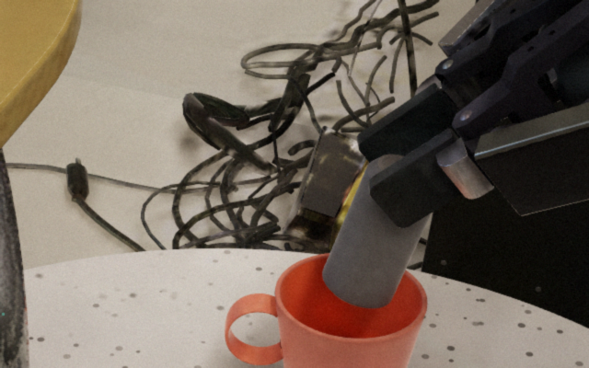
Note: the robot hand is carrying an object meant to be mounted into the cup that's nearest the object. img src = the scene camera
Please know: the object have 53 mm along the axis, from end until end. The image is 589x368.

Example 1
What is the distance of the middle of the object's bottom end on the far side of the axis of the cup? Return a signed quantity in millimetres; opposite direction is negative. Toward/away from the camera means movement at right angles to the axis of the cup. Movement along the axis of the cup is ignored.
-1.8
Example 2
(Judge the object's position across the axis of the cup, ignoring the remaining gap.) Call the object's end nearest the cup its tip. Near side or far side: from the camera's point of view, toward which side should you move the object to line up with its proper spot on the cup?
Far side
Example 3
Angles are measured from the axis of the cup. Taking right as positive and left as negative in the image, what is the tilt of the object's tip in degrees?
-15°
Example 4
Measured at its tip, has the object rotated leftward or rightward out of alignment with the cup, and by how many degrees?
Leftward, 15°
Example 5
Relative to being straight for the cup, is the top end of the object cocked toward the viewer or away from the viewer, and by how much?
Away from the viewer, 2°
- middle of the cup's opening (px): (351, 294)
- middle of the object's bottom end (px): (355, 288)
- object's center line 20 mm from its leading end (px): (374, 245)
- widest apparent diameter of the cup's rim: 143 px
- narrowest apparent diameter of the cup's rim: 82 px
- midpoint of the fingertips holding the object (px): (378, 189)
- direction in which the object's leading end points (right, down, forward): [-0.33, 0.81, 0.48]
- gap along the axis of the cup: 4.2 mm
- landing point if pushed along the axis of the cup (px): (354, 297)
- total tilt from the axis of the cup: 15 degrees
